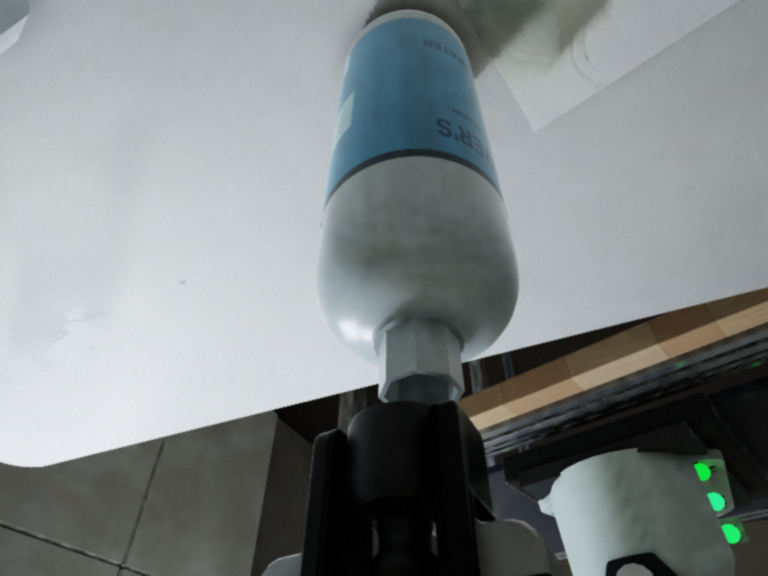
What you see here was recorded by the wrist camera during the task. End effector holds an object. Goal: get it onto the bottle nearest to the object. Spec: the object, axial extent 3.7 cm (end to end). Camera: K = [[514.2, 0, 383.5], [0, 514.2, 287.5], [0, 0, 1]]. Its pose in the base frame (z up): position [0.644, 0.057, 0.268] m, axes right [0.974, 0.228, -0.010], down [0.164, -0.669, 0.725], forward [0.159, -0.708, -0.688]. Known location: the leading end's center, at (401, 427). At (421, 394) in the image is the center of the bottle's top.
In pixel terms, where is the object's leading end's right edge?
(455, 425)

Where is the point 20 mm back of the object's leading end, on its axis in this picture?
(404, 505)

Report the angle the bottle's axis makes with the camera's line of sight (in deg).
58

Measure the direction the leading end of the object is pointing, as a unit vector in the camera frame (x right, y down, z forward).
[0.00, -0.73, 0.69]

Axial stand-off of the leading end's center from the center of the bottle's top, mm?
7.1 mm

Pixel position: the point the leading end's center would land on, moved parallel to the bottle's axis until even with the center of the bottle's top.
(401, 402)

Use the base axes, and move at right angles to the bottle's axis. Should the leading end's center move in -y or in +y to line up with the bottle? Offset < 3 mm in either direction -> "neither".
+y

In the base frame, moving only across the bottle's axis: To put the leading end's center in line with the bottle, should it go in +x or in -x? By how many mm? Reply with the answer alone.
3.9 mm +x

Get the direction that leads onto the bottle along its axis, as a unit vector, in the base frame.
[0.00, 0.00, -1.00]

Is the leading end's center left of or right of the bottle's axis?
Left

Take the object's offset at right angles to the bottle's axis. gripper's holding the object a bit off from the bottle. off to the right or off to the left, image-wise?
to the left

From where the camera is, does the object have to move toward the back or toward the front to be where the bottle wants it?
front

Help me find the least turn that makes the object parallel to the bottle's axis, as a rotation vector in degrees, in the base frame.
[0, -1, 0]
